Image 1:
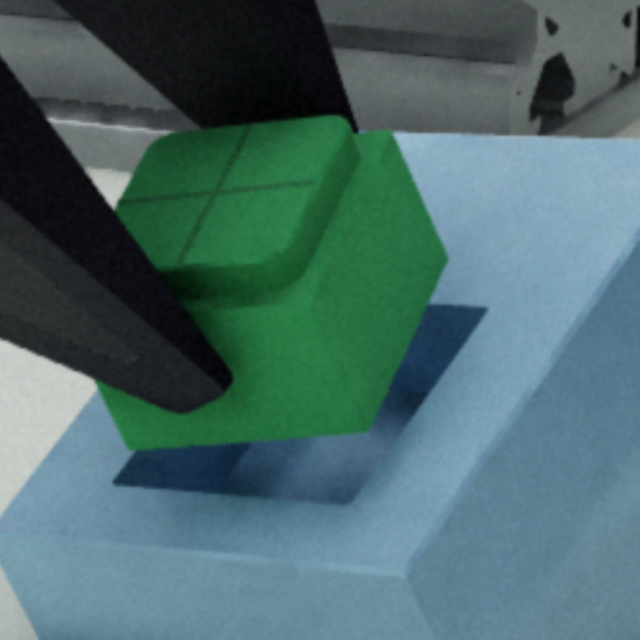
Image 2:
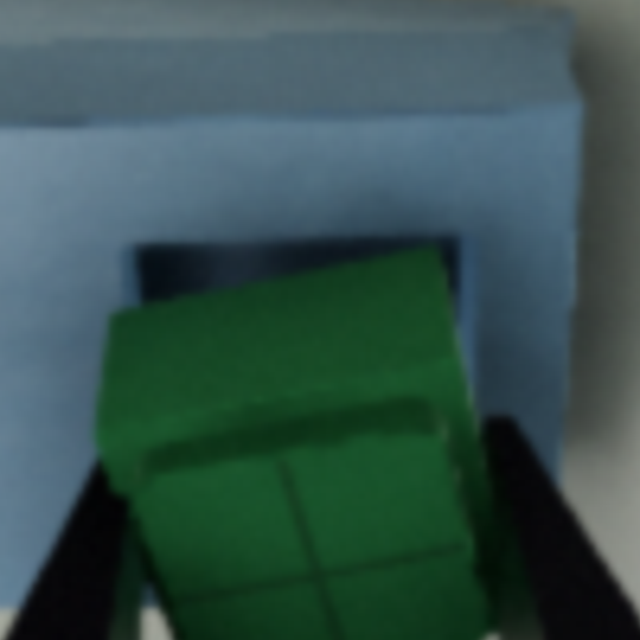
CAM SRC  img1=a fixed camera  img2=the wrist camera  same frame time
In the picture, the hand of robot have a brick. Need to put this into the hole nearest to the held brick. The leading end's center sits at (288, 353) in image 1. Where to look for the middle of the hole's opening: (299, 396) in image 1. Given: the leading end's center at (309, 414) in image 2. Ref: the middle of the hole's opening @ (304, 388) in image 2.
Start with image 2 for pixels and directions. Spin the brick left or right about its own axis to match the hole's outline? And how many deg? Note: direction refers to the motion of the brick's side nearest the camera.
11.4° right
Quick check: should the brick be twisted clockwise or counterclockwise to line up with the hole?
clockwise
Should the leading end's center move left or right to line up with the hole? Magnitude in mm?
0 mm
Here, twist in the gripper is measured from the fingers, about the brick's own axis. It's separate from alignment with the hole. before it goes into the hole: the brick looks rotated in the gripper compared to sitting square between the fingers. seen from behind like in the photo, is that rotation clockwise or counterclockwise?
counterclockwise
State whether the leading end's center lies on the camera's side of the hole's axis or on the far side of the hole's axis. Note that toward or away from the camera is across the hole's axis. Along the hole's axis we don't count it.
Camera's side
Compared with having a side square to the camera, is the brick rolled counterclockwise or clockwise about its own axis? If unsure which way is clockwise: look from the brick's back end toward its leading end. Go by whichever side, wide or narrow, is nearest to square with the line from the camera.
Counterclockwise
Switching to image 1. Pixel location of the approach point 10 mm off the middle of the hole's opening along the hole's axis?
(269, 331)
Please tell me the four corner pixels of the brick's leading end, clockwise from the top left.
(213, 278), (450, 256), (368, 433), (125, 451)
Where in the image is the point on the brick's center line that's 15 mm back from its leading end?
(242, 253)
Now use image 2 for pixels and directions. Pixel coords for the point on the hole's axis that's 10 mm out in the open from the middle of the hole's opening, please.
(307, 446)
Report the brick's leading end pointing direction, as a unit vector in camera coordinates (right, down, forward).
[-0.10, -0.39, 0.92]
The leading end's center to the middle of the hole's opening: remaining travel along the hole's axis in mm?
7 mm
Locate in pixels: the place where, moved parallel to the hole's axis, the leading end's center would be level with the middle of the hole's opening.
(307, 374)
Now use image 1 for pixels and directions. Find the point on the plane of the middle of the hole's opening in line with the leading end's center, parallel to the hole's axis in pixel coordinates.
(310, 398)
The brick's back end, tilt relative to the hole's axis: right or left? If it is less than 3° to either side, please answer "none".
none
